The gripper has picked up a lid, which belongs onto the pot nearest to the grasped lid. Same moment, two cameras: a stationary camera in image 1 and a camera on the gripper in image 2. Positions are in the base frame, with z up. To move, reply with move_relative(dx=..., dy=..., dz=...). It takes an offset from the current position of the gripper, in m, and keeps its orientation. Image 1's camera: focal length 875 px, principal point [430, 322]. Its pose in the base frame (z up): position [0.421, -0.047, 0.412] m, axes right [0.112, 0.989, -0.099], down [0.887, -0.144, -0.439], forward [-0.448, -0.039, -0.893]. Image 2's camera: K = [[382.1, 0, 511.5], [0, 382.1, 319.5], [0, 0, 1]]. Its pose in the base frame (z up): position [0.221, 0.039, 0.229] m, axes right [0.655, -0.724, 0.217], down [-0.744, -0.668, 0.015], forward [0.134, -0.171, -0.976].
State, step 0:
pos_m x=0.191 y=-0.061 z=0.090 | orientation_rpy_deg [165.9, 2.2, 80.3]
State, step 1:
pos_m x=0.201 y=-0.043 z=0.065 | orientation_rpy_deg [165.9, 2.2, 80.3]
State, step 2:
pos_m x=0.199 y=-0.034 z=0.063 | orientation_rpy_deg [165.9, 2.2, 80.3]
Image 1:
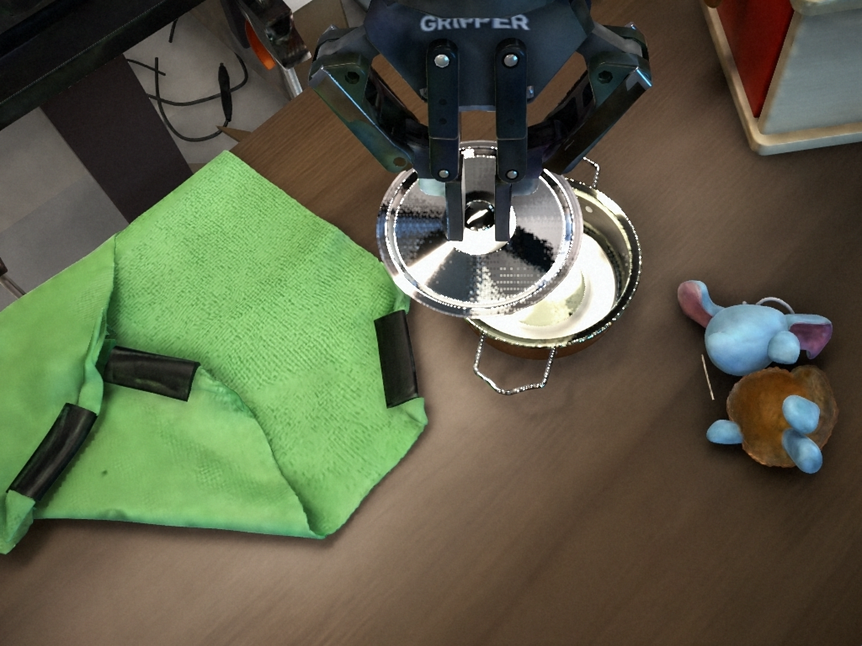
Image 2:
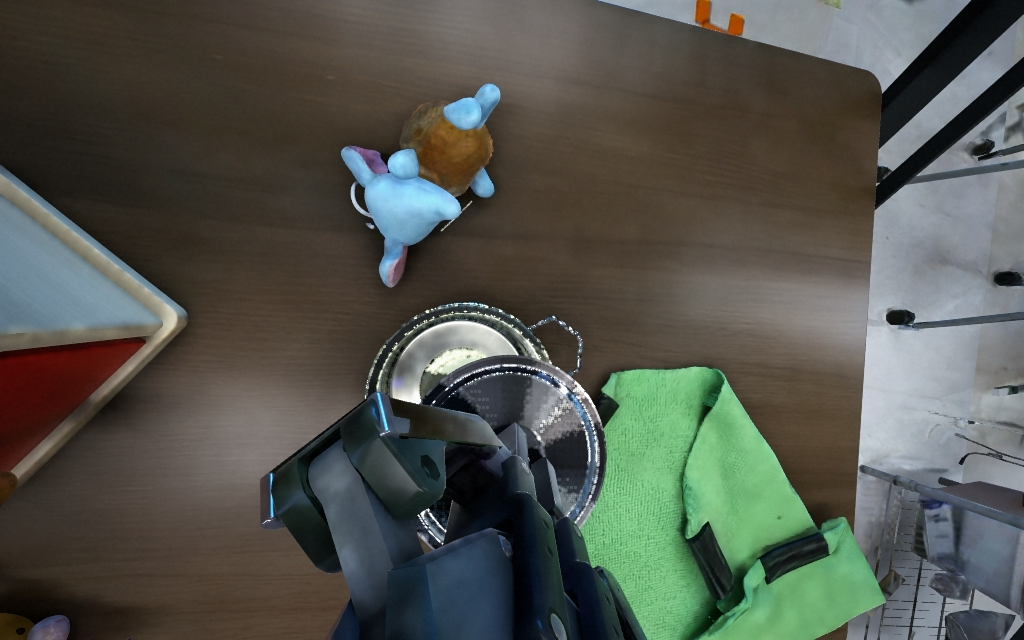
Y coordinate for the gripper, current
-0.034
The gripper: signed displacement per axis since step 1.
x=-0.002 y=0.009 z=-0.002
